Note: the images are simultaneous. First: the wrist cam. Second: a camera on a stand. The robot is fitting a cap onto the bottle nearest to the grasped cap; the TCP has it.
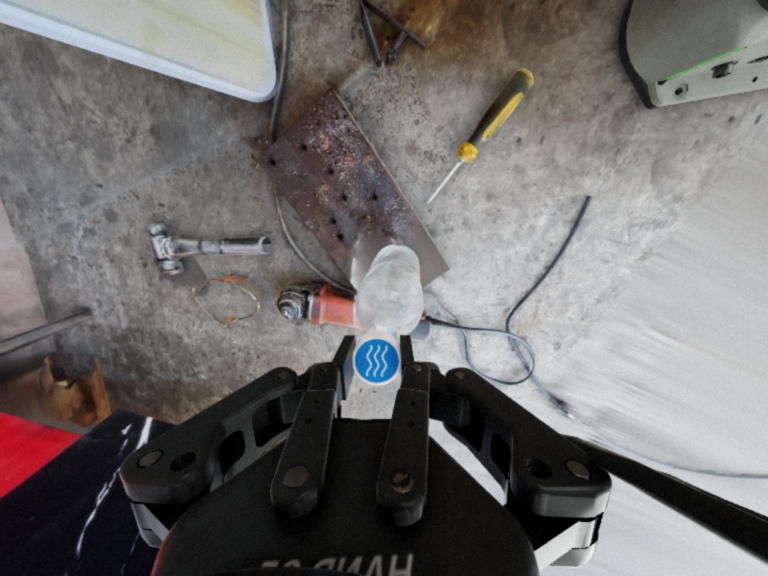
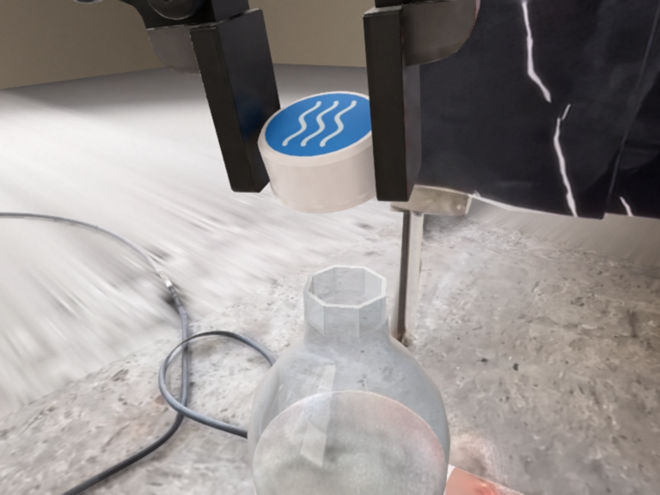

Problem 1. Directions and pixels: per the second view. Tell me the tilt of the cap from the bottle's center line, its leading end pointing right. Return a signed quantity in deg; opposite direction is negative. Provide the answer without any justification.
9.7
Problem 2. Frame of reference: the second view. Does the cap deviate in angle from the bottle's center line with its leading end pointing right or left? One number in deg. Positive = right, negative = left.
9.7
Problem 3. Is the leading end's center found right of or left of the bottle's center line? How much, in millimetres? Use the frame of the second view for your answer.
3 mm left
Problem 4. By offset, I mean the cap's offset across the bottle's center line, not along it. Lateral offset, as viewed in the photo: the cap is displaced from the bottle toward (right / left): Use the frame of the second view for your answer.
Left
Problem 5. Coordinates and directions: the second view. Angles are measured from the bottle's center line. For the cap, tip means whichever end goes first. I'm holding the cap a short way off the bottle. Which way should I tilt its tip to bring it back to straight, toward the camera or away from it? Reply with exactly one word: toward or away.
toward
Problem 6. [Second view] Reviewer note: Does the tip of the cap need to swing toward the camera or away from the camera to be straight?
The tip needs to swing 18.4° toward the camera.
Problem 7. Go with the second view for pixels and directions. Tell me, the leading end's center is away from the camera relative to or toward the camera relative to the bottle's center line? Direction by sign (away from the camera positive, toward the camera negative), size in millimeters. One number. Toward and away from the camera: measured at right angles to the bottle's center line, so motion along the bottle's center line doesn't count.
-9
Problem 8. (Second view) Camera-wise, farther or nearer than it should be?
Nearer
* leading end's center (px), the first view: (378, 354)
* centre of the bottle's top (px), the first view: (383, 335)
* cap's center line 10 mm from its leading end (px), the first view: (377, 358)
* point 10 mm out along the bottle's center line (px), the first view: (382, 342)
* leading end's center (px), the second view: (332, 171)
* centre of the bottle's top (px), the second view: (345, 284)
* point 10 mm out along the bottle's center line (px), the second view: (345, 255)
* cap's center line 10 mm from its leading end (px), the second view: (324, 137)
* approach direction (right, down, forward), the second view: [0.02, 0.89, 0.45]
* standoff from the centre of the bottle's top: 38 mm
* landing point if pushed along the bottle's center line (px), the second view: (334, 300)
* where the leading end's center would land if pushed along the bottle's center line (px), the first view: (384, 325)
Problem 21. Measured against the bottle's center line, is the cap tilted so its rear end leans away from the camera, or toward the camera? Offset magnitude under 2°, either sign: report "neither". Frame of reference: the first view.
toward
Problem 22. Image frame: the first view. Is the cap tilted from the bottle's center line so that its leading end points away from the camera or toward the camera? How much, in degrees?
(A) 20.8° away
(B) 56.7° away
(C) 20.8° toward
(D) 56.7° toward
A
